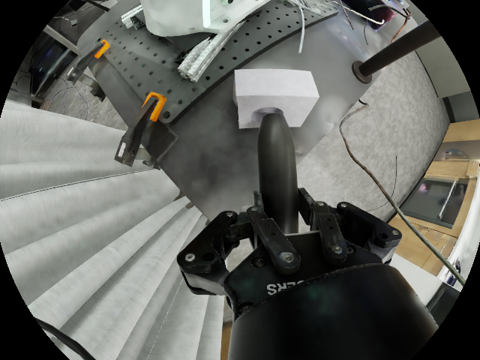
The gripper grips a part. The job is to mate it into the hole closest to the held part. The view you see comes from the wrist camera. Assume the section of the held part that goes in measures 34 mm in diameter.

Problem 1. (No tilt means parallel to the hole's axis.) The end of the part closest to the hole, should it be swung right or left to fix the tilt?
It should be swung left.
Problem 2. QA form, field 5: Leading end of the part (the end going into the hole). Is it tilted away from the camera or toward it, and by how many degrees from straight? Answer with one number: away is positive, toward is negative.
-6.0°
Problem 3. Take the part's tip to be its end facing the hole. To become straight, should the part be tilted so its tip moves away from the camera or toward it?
It should be tilted so its tip moves away from the camera.
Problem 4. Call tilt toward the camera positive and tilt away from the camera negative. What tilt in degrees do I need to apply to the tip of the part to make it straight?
-6.0°
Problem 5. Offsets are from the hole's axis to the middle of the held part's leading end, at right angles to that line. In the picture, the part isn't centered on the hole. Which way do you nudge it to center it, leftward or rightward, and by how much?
Leftward, 6 mm
